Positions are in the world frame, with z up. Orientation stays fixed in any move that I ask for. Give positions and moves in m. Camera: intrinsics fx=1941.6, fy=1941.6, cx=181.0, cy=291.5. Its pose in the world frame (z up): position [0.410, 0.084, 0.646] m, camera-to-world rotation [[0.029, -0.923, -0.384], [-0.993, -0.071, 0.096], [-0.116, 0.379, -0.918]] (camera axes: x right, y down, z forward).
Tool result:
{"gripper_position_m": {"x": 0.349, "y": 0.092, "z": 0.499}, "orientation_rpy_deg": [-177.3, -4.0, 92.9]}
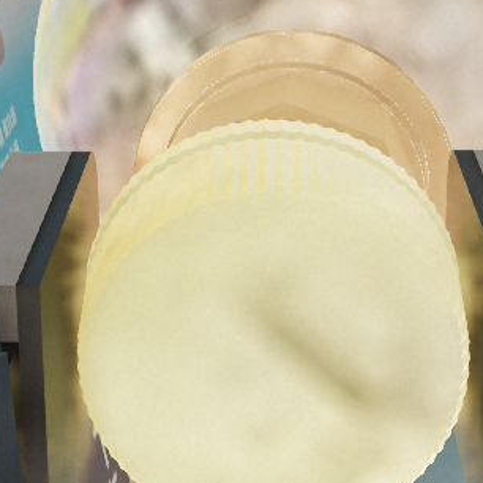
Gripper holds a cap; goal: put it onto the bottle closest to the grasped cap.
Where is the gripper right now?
{"x": 0.349, "y": 0.092, "z": 0.499}
